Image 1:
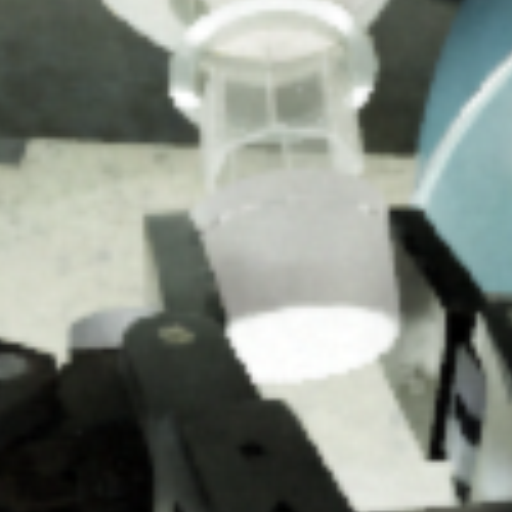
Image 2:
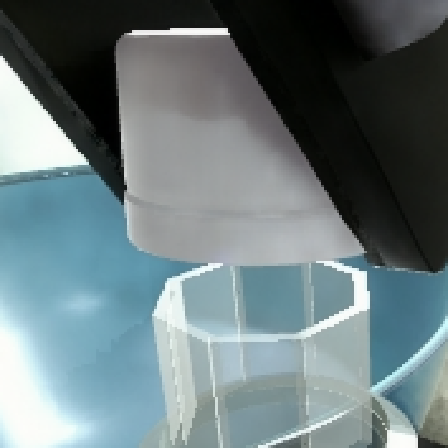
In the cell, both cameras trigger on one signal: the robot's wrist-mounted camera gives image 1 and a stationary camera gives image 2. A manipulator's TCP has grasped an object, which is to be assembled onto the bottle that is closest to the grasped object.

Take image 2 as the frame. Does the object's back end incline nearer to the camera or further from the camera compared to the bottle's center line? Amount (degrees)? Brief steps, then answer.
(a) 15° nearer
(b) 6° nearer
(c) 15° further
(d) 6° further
Leading end at (270, 229)
10 mm back along its center line: (266, 133)
If it were straight, that would be at (263, 135)
The difference has a component of 2.6 px further from the camera
At about 2.39 px/mm, that's 2.6 / 2.39 = 1.1 mm
Its back end leans asin(1.1 / 10) = 6° that way, so its leading end points nearer to the camera
Answer: d
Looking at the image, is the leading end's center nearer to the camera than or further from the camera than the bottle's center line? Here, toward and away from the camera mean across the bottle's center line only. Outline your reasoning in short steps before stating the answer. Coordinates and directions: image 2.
Image 2: leading end at (270, 229), bottle at (263, 292)
Image 1: leading end at (286, 220), bottle at (283, 176)
Let g be the gap along the axis, d the offset away from image 2's camera, and s the offset to the right in image 2
s ≈ 1.2 mm
In image 2 it looks 6.6 mm out along the axis: 0.92 g + 0.4 d = 6.6
In image 1 it looks -0.2 mm across the axis (right is positive): 0.52 d - 0.85 s = -0.2
Solving: g = 6.5 mm, d = 1.6 mm
Answer: further
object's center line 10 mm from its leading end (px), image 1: (293, 282)
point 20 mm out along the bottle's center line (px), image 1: (293, 292)
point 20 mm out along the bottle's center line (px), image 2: (248, 104)
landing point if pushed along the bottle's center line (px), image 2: (274, 286)
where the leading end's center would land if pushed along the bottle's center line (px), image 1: (282, 184)
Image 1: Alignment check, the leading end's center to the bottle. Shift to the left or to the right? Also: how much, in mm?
0.2 mm right
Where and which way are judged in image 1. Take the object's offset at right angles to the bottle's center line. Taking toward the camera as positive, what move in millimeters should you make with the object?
1.9 mm
